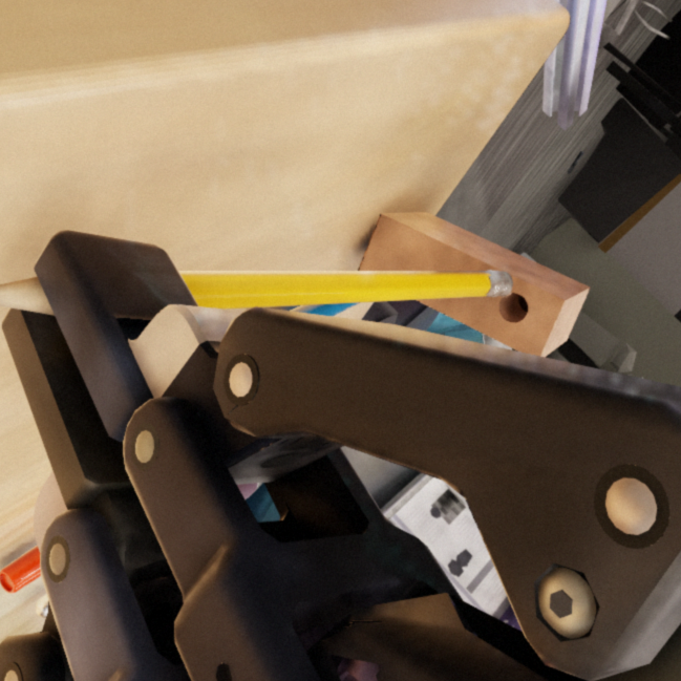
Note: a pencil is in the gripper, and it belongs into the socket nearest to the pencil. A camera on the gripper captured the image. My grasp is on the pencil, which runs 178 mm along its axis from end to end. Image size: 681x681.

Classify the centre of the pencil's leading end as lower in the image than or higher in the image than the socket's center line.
higher
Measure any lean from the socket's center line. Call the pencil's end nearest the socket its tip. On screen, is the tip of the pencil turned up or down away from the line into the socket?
down
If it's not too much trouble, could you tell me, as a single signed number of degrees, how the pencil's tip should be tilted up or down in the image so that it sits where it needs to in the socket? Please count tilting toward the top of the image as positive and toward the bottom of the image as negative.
+3.5°
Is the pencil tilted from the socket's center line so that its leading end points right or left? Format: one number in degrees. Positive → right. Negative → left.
11.4
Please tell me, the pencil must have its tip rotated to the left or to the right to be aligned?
To the left.
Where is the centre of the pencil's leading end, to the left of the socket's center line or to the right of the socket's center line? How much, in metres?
0.0009 m left
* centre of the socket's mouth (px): (513, 307)
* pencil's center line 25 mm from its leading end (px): (462, 284)
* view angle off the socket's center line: 15.0 degrees
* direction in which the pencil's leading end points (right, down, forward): [0.55, 0.05, 0.83]
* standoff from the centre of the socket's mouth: 0.0118 m
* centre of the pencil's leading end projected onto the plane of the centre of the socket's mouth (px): (510, 280)
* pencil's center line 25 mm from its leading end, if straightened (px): (479, 290)
